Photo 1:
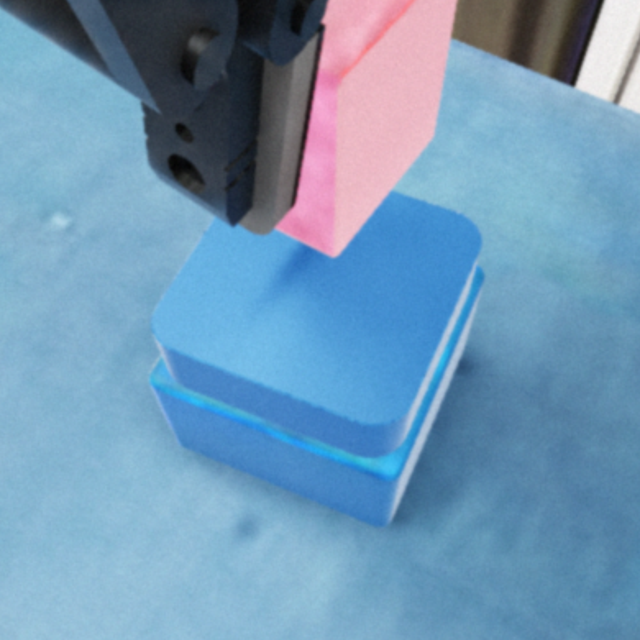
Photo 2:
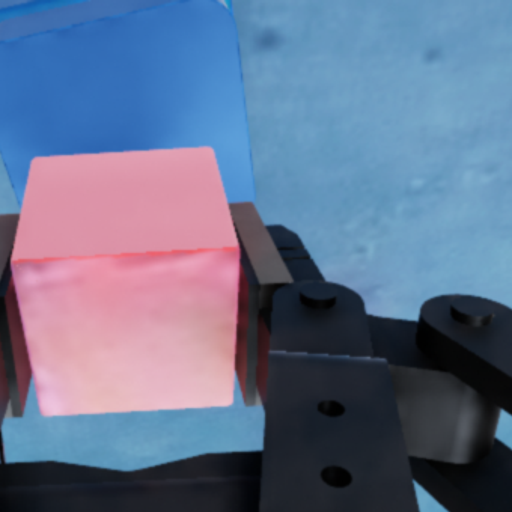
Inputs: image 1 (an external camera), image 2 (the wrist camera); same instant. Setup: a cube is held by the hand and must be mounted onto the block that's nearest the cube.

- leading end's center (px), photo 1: (305, 157)
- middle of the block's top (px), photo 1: (321, 276)
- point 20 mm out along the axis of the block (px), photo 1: (319, 214)
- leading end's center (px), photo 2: (127, 227)
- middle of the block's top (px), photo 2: (124, 143)
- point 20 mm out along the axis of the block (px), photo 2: (128, 184)
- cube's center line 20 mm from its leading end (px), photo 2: (129, 285)
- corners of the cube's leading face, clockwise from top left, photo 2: (31, 155), (213, 144), (211, 289), (53, 298)
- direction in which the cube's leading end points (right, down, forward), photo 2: [-0.03, -0.59, 0.81]
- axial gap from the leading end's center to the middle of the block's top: 32.2 mm
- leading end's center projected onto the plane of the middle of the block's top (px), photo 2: (121, 156)
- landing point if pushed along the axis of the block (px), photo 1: (311, 267)

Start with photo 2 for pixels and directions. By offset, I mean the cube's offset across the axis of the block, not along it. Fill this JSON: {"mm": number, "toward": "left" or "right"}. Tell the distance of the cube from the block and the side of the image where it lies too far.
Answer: {"mm": 1.0, "toward": "left"}

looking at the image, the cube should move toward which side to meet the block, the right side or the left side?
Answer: the right side

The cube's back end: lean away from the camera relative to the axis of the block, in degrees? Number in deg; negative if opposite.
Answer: 0

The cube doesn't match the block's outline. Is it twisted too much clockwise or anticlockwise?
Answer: clockwise

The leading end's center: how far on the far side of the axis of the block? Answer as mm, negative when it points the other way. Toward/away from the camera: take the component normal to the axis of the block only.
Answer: 3.3

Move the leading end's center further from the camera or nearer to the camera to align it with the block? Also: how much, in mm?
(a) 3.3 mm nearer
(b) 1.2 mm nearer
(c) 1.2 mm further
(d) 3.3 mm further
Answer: a

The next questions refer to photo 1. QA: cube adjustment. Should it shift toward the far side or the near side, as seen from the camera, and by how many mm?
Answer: Near side, 2.7 mm
